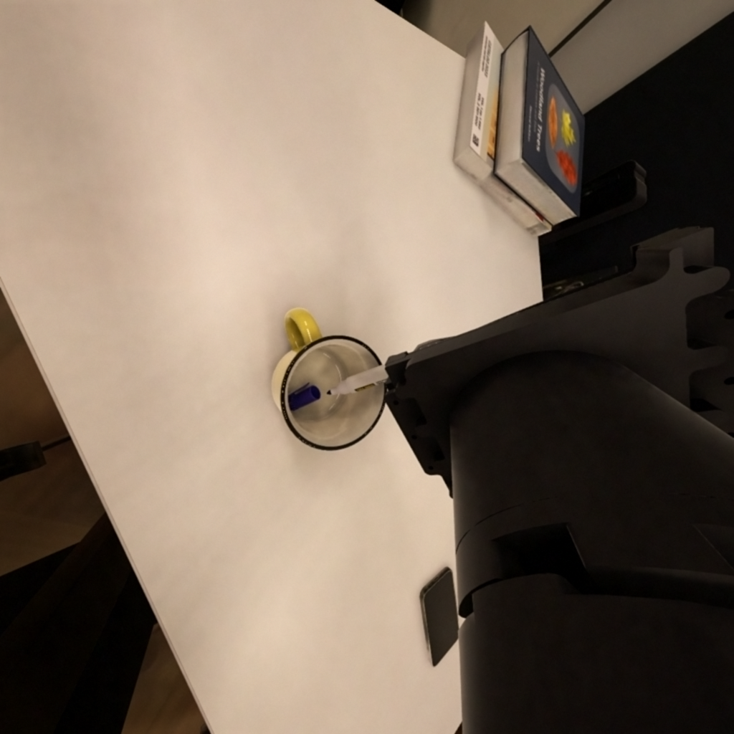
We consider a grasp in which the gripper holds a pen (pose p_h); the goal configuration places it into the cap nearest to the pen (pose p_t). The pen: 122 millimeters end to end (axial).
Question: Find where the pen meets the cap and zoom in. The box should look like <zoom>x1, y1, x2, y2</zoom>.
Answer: <zoom>270, 330, 370, 430</zoom>
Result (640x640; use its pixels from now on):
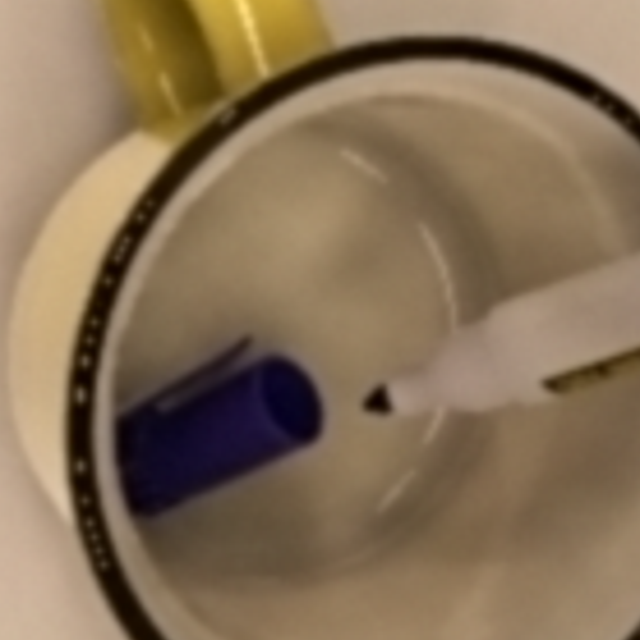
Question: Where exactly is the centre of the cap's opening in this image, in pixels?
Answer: (290, 399)
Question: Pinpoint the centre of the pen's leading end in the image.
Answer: (364, 406)
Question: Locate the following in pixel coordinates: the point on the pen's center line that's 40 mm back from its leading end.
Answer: (582, 330)
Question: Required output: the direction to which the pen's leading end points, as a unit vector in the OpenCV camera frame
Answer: [-0.84, 0.32, 0.43]
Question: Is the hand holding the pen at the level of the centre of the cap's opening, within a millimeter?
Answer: No
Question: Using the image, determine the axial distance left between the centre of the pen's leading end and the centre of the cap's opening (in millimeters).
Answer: 11 mm
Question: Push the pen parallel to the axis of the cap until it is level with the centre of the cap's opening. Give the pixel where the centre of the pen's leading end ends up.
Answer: (307, 434)
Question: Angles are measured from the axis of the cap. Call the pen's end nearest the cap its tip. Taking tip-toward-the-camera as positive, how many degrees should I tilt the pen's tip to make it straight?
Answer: 4 degrees
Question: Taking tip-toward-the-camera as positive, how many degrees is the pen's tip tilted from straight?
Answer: -4 degrees
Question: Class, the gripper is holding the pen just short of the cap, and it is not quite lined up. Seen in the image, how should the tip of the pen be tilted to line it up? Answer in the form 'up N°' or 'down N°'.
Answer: down 6°
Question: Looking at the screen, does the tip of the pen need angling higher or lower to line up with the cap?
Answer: Lower
